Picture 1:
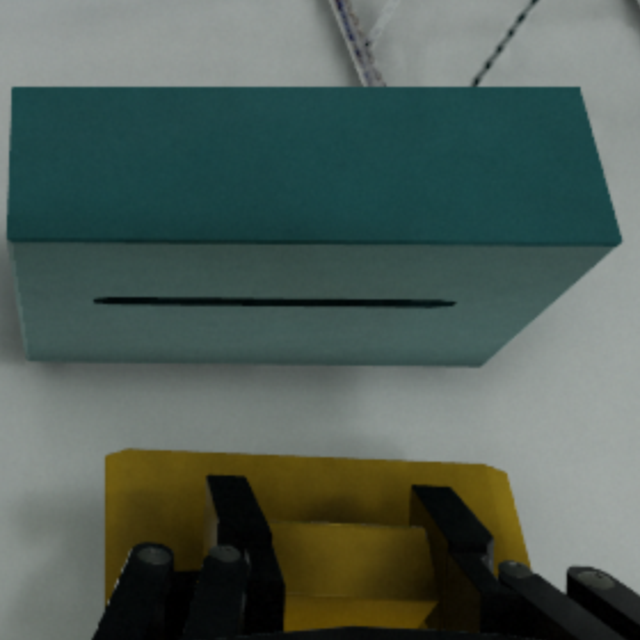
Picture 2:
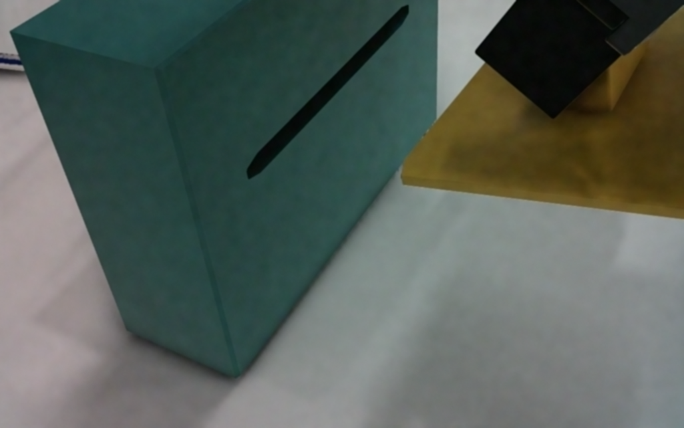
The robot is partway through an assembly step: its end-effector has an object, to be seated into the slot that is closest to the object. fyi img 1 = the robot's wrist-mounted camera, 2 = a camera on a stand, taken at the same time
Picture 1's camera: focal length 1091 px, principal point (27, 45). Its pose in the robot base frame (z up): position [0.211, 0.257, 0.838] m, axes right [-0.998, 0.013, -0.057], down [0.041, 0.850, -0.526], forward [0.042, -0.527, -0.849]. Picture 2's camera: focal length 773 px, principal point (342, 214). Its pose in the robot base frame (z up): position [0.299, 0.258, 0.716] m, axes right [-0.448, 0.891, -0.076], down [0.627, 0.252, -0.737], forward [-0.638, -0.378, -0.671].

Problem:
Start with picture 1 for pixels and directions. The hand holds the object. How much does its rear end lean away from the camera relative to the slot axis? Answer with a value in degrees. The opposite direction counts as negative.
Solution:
-12

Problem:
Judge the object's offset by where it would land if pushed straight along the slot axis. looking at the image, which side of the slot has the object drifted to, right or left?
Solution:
right

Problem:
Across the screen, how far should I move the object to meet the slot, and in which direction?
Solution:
2.6 mm to the left

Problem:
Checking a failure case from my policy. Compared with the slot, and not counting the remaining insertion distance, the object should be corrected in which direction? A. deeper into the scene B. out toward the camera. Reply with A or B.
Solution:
A

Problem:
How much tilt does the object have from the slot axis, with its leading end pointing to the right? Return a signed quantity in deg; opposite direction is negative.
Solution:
-1

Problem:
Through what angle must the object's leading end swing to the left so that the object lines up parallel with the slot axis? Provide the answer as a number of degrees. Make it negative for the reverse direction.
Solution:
-1

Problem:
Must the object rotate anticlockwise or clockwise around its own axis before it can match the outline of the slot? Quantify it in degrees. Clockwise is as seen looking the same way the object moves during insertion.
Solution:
anticlockwise, 1°
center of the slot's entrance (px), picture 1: (272, 302)
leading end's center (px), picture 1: (303, 460)
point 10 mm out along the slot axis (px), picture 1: (277, 352)
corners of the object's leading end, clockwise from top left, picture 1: (106, 447), (506, 464), (499, 473), (105, 456)
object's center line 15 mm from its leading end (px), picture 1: (313, 547)
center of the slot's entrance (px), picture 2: (338, 80)
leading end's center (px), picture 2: (477, 79)
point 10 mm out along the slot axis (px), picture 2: (379, 90)
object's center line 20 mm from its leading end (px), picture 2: (578, 83)
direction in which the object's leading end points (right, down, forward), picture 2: [-0.83, -0.13, 0.54]
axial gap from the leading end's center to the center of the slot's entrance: 31.3 mm
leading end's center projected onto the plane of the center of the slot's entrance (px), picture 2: (339, 49)
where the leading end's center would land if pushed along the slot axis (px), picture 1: (285, 290)

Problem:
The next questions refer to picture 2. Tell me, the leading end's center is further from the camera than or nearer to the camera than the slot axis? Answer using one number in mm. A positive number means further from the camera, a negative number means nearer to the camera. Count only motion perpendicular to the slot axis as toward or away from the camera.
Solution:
-2.7
